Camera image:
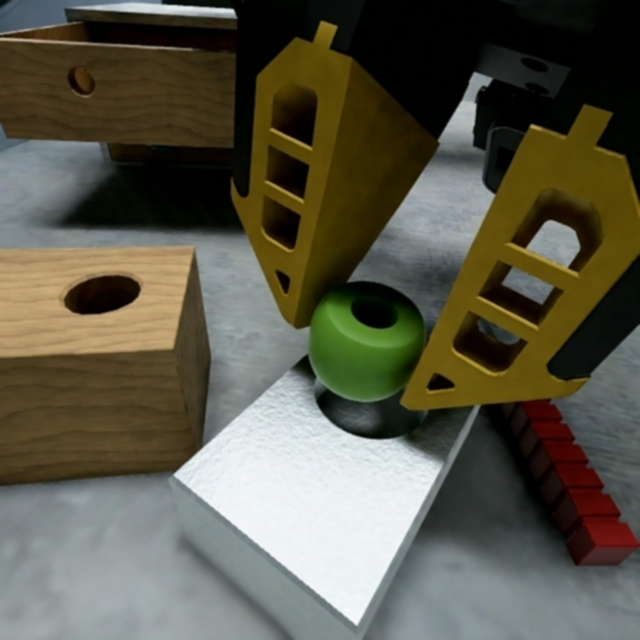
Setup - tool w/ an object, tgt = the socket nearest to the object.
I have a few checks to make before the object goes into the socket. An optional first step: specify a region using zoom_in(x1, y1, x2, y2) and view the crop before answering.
zoom_in(220, 250, 490, 520)
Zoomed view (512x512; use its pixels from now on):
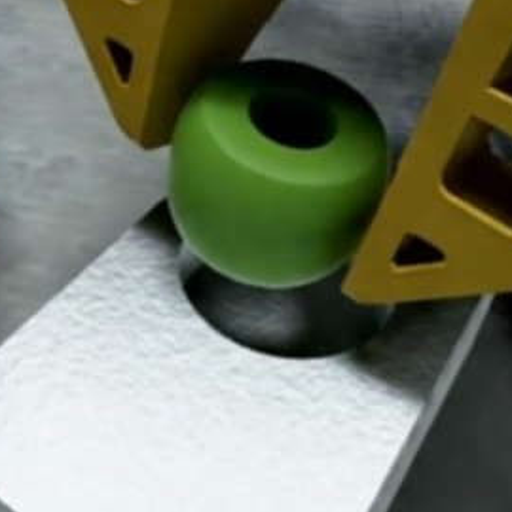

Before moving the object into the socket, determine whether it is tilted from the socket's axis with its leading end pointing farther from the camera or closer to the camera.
farther

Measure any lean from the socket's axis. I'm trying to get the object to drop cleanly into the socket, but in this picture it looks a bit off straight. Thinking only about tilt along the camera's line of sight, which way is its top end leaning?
Toward the camera

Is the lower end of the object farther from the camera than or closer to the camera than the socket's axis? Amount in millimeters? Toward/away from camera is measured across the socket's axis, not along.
1.7 mm farther

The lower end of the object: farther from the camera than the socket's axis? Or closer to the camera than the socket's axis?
farther

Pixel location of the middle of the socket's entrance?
[286, 267]

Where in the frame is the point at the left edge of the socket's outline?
[180, 247]

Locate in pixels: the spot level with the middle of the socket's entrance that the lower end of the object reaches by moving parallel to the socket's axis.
[254, 252]

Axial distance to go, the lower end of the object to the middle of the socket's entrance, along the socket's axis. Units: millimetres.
6.9 mm

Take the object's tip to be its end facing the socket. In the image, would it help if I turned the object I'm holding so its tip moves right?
Yes

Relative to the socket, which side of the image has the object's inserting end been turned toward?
Left

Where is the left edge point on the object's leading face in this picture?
[172, 196]

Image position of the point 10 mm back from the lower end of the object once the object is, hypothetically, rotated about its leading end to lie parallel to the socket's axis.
[267, 165]

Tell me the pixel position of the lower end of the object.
[259, 219]

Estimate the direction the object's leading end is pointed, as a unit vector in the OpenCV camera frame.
[-0.15, 0.72, 0.67]

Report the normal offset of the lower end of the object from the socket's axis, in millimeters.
5.2
